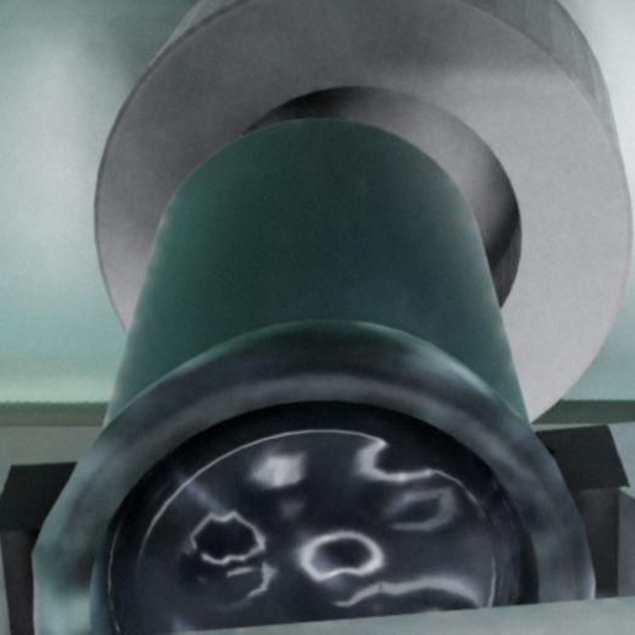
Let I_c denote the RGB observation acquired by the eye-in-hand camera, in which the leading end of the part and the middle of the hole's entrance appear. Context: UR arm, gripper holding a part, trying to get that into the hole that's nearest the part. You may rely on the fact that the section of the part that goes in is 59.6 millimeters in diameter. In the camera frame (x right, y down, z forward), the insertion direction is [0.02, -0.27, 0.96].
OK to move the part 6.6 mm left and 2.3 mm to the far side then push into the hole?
Not yet. That move goes the wrong way. Swing the part's rear end 6 degrees left and 3 degrees to the far side, pivoting on its leading end. Shift the part 6.6 mm right and 2.3 mm to the far side. Then push it straight in.
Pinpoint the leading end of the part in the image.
[319, 267]
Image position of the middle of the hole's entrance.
[362, 236]
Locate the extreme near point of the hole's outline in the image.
[398, 90]
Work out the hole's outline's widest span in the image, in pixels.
319 px
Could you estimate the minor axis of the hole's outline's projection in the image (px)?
291 px
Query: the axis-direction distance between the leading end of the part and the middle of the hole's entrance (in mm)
21.6 mm
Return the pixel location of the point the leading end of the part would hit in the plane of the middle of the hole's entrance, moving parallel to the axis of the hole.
[332, 218]
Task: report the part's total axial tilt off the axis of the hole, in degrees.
7 degrees
